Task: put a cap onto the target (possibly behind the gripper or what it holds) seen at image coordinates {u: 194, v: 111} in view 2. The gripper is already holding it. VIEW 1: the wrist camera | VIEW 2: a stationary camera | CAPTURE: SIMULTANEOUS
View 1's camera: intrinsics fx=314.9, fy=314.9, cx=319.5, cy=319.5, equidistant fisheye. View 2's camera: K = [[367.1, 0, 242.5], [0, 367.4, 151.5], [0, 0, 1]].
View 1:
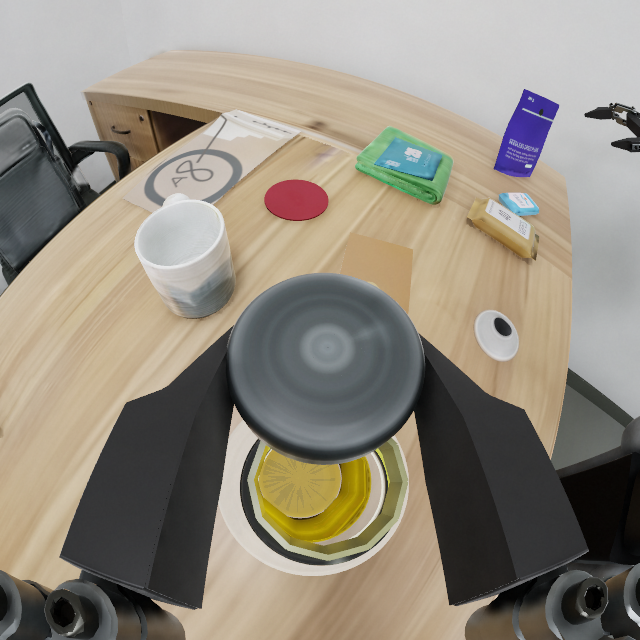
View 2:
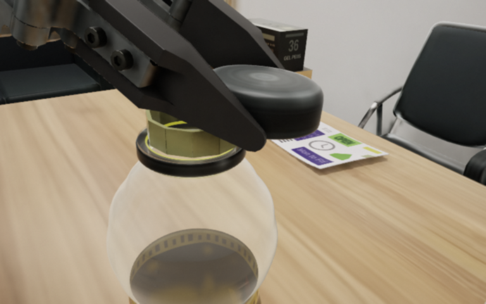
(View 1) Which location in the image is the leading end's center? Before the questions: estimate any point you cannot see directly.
(324, 373)
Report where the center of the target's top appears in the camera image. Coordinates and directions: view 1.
(330, 483)
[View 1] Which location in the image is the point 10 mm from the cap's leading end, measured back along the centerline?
(326, 355)
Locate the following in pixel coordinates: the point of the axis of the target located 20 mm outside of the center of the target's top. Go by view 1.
(347, 486)
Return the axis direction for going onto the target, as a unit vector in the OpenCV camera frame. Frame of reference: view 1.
[-0.10, 0.47, 0.88]
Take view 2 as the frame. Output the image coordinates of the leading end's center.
(258, 115)
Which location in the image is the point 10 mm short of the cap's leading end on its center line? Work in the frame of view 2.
(262, 86)
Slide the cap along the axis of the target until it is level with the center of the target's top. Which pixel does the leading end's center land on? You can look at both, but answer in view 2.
(258, 123)
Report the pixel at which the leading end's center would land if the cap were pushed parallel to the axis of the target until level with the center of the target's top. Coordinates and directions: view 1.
(322, 377)
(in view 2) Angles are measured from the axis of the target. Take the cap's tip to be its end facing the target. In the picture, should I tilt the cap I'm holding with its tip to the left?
No
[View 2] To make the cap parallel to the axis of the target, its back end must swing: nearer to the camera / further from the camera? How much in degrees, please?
nearer, 2.0°
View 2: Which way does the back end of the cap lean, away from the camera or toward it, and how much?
Away from the camera, 2.0 degrees.
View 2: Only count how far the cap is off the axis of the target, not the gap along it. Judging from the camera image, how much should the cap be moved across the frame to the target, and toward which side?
22.6 mm toward the left
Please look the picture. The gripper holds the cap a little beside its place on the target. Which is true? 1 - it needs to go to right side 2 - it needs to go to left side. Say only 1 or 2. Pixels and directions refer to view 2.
2
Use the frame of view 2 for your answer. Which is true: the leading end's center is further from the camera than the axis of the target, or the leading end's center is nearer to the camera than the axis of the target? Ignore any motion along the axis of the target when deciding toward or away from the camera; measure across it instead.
nearer
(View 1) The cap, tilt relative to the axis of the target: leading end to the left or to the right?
right
